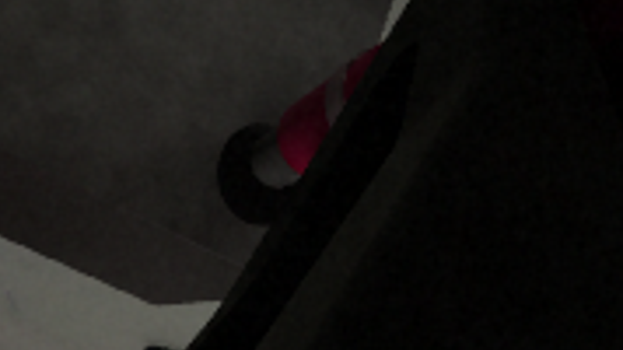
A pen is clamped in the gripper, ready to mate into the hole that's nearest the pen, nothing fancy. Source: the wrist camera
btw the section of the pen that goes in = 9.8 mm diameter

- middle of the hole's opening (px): [262, 173]
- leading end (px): [275, 160]
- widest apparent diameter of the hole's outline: 103 px
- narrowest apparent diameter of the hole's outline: 88 px
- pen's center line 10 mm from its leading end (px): [304, 143]
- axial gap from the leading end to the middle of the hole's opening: 2.2 mm
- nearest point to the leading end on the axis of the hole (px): [271, 171]
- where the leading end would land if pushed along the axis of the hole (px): [266, 162]
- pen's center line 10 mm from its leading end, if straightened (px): [316, 149]
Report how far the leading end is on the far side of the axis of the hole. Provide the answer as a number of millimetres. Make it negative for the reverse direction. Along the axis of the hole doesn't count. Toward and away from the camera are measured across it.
0.9
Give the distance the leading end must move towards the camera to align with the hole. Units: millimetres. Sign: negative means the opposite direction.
0.9
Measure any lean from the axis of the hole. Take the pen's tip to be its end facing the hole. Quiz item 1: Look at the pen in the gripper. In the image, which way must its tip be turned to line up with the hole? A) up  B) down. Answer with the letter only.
A
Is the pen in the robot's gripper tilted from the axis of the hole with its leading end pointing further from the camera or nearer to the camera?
further
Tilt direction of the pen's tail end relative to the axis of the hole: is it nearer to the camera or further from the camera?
nearer
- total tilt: 10 degrees
